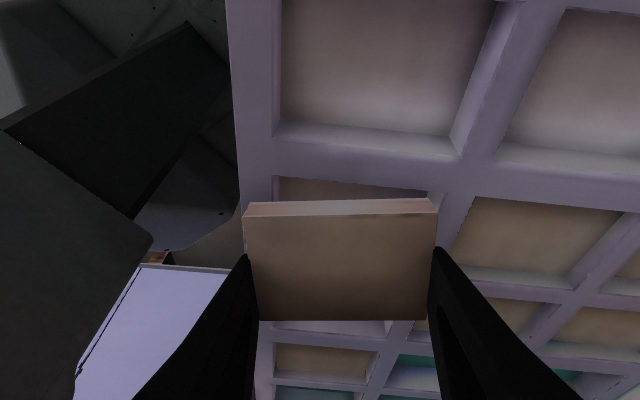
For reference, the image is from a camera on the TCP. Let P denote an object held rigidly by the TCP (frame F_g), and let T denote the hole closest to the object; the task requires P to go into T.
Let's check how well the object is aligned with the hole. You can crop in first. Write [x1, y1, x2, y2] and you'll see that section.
[170, 10, 540, 380]
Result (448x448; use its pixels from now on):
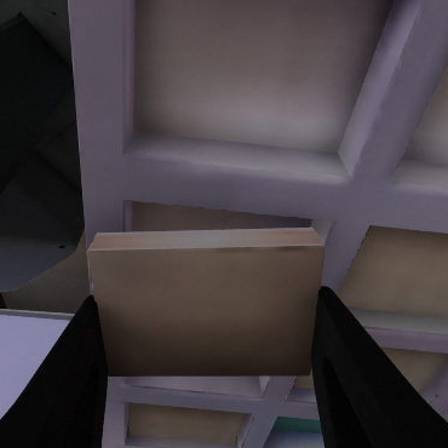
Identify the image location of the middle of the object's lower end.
(205, 294)
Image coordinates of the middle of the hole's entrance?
(218, 266)
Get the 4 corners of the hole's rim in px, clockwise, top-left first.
(124, 199), (334, 222), (294, 320), (124, 303)
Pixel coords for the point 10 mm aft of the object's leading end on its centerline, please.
(205, 318)
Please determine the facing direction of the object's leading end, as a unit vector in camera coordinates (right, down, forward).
[0.04, -0.43, 0.90]
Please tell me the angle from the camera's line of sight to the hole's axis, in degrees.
44°
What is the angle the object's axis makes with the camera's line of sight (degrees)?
34°
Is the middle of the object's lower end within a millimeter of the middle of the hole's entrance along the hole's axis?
No
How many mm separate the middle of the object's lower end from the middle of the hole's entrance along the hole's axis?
15.7 mm
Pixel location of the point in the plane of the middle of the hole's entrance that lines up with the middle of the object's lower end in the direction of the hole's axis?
(205, 254)
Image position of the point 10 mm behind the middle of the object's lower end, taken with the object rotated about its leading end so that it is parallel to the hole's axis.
(204, 325)
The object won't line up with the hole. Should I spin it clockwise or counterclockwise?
Spin it 9° clockwise.
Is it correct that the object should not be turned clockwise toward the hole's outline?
No
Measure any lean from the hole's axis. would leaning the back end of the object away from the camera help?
yes
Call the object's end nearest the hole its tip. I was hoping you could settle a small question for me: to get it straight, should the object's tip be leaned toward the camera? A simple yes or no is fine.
Yes
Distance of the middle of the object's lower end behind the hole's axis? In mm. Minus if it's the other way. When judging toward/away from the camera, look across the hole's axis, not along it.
-5.0
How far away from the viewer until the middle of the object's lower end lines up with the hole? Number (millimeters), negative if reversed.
5.0
